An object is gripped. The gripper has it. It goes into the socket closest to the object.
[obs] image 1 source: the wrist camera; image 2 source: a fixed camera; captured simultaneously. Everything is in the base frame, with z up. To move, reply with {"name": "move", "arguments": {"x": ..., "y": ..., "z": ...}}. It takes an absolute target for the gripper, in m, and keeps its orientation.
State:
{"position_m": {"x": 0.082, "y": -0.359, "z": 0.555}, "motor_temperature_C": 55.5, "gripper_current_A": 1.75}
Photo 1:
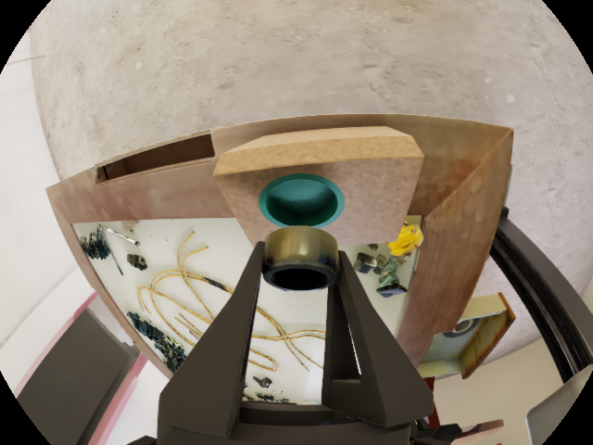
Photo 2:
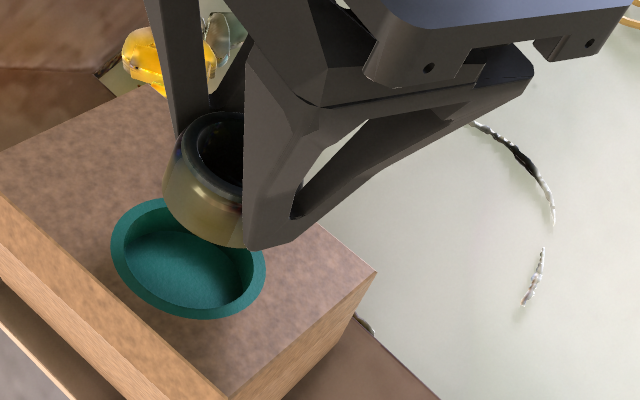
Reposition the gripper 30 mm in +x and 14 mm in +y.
{"name": "move", "arguments": {"x": 0.112, "y": -0.345, "z": 0.555}}
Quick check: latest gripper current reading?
1.75 A
